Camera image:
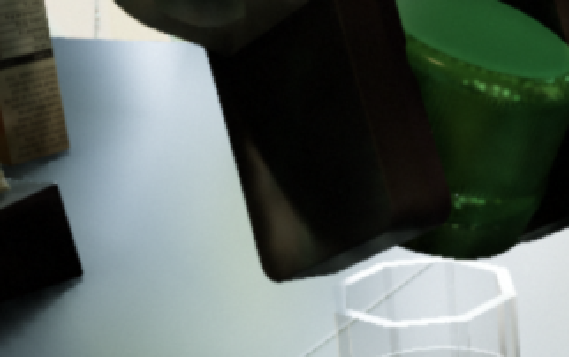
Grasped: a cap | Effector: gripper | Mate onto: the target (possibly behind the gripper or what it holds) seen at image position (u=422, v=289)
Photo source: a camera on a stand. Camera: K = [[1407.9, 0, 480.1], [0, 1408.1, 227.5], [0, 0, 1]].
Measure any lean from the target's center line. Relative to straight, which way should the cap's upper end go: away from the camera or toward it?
Its upper end should go away from the camera.

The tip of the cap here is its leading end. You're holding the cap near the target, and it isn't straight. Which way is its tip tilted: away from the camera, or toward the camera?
away

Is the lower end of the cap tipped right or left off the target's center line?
left

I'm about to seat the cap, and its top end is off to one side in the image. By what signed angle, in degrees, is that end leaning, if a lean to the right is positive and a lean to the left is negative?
23°
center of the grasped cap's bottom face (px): (411, 193)
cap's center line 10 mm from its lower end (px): (442, 111)
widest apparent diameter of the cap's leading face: 238 px
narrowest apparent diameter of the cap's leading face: 105 px
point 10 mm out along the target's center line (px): (415, 202)
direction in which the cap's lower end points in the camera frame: [-0.34, 0.83, 0.44]
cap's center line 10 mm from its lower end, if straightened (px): (403, 101)
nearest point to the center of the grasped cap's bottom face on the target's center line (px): (414, 193)
